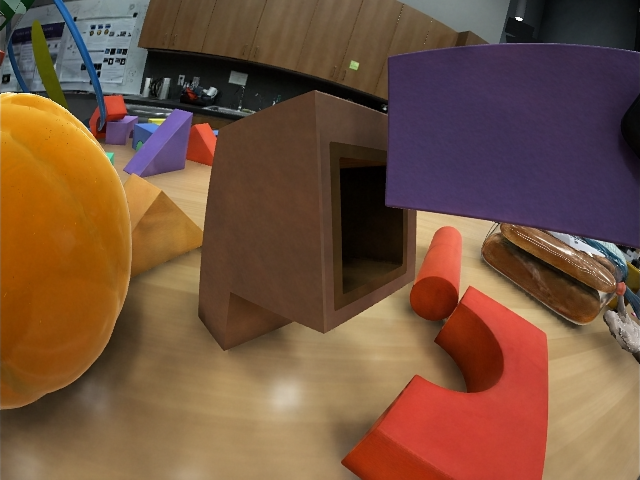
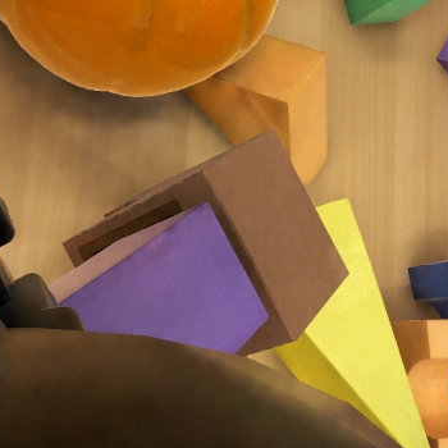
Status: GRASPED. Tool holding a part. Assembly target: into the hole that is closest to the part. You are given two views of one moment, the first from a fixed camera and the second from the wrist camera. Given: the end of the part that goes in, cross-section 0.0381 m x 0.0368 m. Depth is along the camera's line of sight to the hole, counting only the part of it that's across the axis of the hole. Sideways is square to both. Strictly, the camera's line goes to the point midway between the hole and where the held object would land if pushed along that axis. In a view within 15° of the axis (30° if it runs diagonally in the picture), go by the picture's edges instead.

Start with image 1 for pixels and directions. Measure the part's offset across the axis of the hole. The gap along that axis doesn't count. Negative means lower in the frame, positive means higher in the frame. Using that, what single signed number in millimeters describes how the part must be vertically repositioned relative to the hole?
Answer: -24.9 mm
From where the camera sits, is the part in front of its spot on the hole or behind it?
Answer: in front
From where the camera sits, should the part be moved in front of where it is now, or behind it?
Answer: behind
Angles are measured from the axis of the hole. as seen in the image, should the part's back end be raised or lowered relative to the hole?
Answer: it should be raised.
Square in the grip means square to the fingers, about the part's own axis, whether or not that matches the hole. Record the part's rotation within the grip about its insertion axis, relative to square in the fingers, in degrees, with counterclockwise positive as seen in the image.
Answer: +2°
